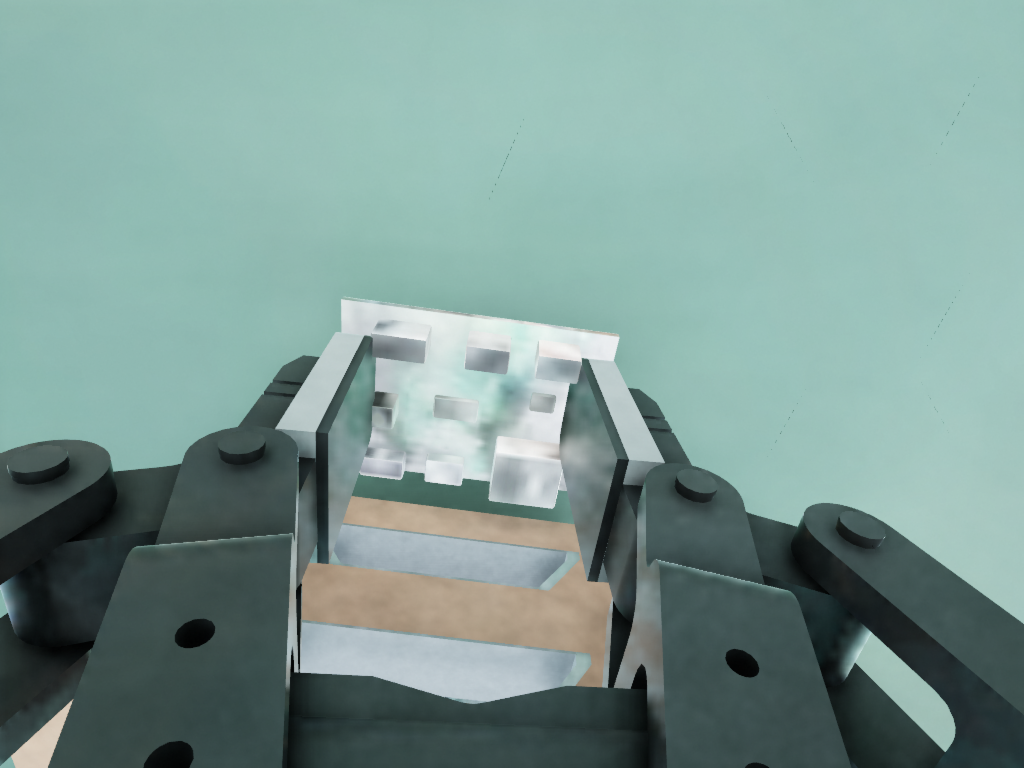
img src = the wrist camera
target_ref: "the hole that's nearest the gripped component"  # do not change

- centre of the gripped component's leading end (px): [461, 486]
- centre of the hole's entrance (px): [442, 555]
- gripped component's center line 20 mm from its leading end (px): [470, 408]
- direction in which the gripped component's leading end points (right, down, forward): [-0.13, 0.86, 0.50]
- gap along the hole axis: 16.5 mm
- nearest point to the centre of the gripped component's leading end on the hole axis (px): [449, 495]
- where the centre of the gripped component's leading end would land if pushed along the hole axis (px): [453, 545]

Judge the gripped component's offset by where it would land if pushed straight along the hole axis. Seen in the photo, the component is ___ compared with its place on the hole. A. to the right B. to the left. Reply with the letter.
A

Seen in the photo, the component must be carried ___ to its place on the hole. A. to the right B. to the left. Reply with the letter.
B

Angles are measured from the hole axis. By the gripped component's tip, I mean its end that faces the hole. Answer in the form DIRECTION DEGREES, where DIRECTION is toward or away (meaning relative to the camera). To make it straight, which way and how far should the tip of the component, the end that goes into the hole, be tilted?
toward 3

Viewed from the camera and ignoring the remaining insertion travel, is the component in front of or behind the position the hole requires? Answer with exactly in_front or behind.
behind

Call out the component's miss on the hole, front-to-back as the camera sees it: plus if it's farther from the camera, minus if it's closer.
+3.6 mm

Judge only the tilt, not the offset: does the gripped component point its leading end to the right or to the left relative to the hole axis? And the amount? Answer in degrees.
0 deg
